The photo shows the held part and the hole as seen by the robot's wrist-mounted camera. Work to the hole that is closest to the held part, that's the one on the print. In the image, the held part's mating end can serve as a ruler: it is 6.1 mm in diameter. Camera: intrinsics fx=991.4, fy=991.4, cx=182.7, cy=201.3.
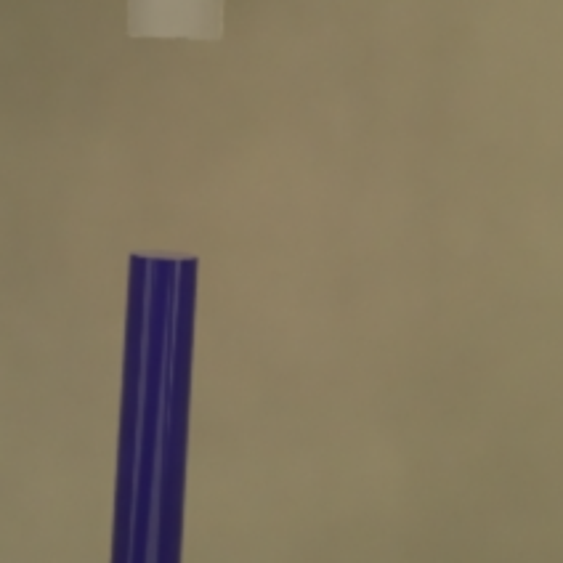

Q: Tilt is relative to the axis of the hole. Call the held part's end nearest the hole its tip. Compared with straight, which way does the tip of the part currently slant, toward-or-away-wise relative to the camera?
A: Away from the camera
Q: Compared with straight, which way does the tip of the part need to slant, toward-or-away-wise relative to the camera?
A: Toward the camera
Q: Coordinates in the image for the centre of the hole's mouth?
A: (174, 38)
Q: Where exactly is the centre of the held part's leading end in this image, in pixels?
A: (163, 254)
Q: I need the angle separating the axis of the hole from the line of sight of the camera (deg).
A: 90 deg
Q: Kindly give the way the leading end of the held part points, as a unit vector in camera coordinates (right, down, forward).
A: [0.06, -1.00, -0.06]
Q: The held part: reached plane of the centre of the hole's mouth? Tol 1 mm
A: No
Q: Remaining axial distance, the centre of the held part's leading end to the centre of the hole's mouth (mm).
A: 18.5 mm
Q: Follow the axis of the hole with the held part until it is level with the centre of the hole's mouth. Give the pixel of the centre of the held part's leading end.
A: (175, 37)
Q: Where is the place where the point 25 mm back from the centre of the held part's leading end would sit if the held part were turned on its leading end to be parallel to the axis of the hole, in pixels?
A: (149, 525)
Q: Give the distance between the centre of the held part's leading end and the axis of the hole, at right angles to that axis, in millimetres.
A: 3.5 mm
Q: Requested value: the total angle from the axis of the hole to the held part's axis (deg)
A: 5 deg
